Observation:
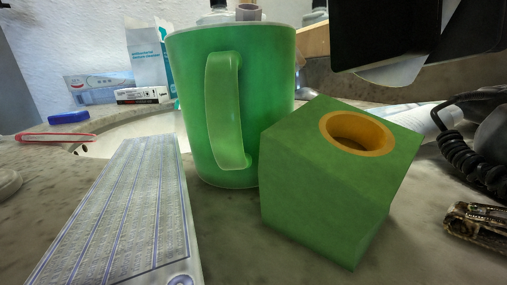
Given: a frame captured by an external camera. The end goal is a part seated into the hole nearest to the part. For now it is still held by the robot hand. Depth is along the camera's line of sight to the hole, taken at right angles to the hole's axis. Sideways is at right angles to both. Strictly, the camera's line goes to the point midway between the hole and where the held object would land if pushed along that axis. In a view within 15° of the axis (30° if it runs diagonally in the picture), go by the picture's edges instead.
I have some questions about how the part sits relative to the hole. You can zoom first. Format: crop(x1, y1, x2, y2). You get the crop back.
crop(300, 60, 450, 210)
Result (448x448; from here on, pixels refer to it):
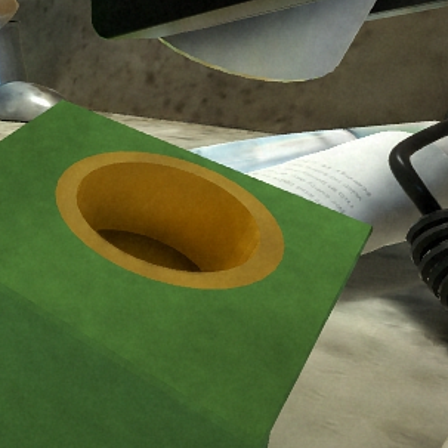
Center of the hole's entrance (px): (165, 211)
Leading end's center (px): (234, 35)
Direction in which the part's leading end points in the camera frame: [-0.08, 0.70, 0.71]
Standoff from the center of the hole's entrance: 23 mm
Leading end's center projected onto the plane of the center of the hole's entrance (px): (149, 222)
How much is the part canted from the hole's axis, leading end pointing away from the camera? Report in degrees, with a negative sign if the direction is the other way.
2
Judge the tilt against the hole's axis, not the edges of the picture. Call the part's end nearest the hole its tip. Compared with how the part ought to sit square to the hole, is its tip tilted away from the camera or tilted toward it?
Away from the camera
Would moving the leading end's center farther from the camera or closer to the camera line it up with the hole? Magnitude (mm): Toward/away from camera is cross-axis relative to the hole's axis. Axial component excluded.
Farther, 3 mm
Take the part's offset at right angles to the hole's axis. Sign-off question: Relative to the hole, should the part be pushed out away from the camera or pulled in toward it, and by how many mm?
Out away from the camera, 3 mm
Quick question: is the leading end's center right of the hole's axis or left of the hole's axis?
Left
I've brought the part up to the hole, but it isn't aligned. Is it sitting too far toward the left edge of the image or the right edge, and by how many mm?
The left edge, 1 mm
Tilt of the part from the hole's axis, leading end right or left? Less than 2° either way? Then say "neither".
Left
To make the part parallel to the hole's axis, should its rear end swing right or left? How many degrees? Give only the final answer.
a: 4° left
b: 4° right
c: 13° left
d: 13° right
a
